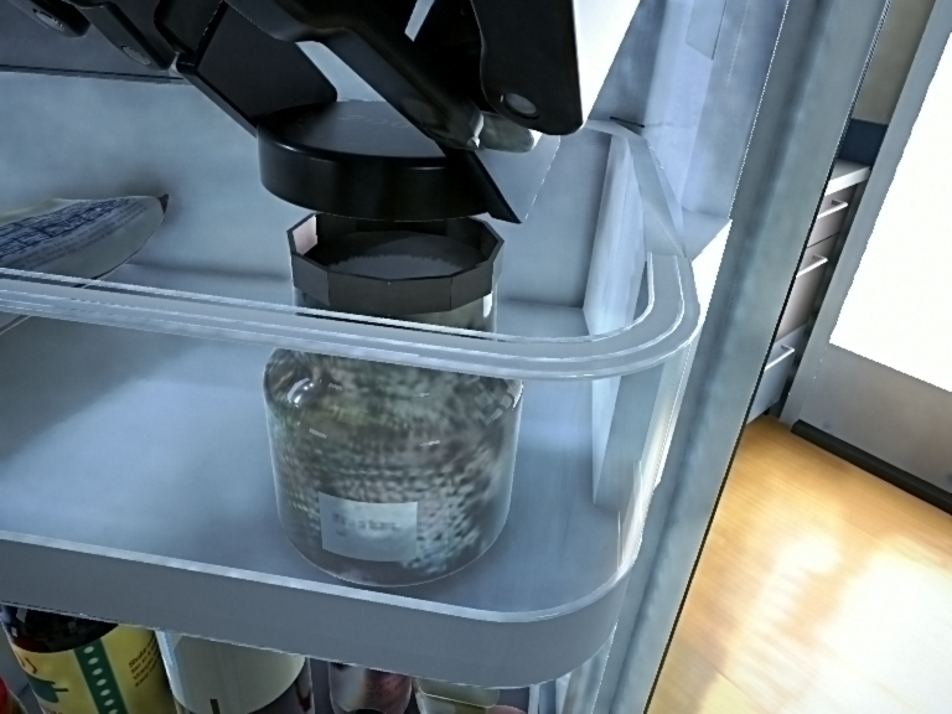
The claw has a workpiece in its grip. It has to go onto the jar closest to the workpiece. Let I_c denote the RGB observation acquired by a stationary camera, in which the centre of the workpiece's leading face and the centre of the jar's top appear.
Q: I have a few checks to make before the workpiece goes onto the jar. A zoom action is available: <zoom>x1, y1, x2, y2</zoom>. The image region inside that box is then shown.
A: <zoom>190, 0, 570, 380</zoom>
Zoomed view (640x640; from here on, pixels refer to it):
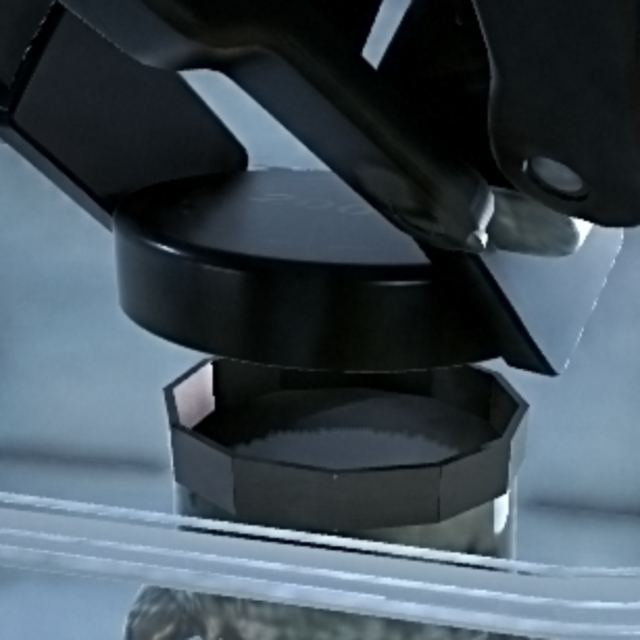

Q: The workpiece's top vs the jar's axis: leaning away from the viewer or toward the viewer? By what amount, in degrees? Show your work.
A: If it were straight, the workpiece would be seen about 73° from end-on
It's seen about 74° from end-on
Its top leans 74 - 73 = 1° away from the viewer, so its leading end points toward the viewer
=> 1 degree away
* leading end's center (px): [344, 300]
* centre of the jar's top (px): [348, 395]
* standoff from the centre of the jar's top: 14.4 mm
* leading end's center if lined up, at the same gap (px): [349, 296]
